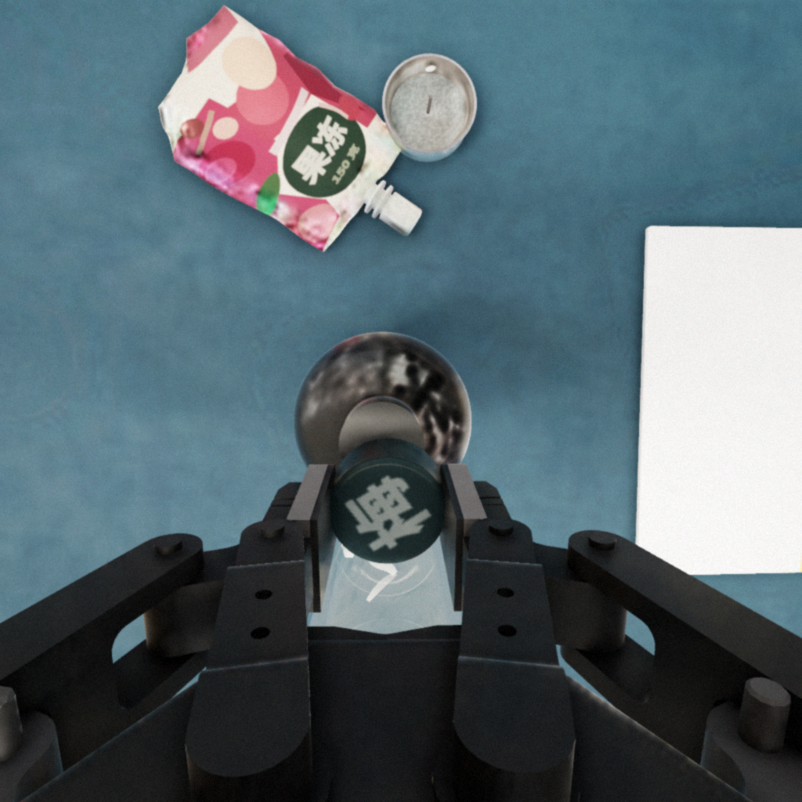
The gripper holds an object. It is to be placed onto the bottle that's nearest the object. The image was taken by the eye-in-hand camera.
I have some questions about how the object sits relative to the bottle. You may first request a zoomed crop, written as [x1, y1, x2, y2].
[280, 370, 550, 640]
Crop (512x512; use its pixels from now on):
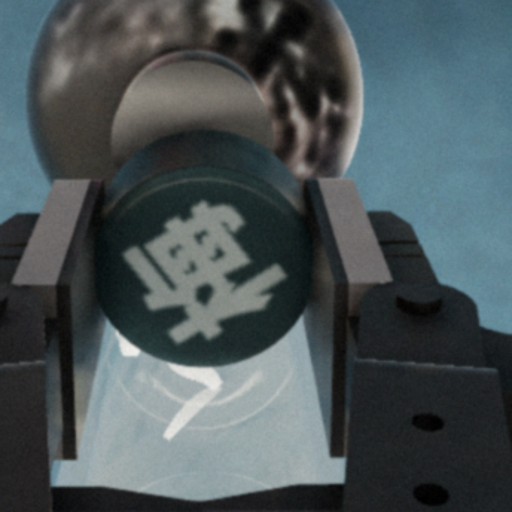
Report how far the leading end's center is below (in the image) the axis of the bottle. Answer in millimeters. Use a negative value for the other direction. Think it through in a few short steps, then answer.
Leading end at [204, 224], bottle at [192, 141]
Gap along the axis ≈ 4.3 mm
Pushed straight on, it lands at [204, 217]
Its miss has a component of 76.1 px down in the image
Scale that way ≈ 6.63 px/mm
Offset = 76.1 / 6.63 = 11.5 mm
Answer: +11.5
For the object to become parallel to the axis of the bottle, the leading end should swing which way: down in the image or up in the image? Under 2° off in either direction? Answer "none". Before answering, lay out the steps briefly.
Leading end at [204, 224]
10 mm back along its center line: [204, 256]
If it were straight, that would be at [205, 242]
The difference has a component of 14.3 px down in the image
At about 7.18 px/mm, that's 14.3 / 7.18 = 2.0 mm
Its tail end leans asin(2.0 / 10) = 12° that way, so its leading end points up in the image
Answer: Down
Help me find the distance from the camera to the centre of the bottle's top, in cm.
16.3 cm
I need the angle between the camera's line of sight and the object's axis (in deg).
26°
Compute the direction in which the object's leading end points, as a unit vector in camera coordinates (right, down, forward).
[-0.01, -0.29, 0.96]
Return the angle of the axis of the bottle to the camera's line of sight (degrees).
10°
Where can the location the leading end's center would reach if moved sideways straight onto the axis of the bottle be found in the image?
[192, 146]
